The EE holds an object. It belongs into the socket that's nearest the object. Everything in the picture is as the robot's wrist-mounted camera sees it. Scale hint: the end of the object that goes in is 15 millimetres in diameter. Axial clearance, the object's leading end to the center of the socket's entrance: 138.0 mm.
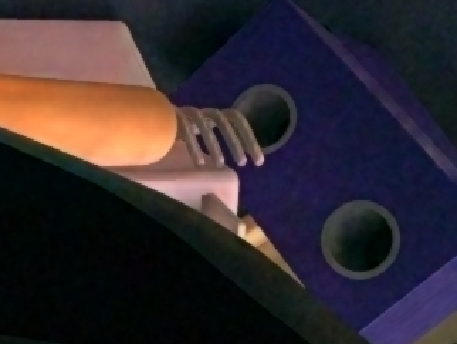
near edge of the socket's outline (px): [389, 252]
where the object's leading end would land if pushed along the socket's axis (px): [381, 231]
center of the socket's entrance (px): [359, 239]
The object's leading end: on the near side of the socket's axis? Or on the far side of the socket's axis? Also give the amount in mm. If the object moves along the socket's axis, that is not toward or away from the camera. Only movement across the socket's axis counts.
4.7 mm to the near side
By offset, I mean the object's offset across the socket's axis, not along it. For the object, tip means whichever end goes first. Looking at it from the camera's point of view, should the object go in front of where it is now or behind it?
behind
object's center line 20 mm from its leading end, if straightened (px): [88, 100]
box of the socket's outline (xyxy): [328, 207, 392, 271]
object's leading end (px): [145, 125]
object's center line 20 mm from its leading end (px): [85, 125]
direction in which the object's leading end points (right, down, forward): [0.63, 0.01, 0.78]
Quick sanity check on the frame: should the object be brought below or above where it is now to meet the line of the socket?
Below
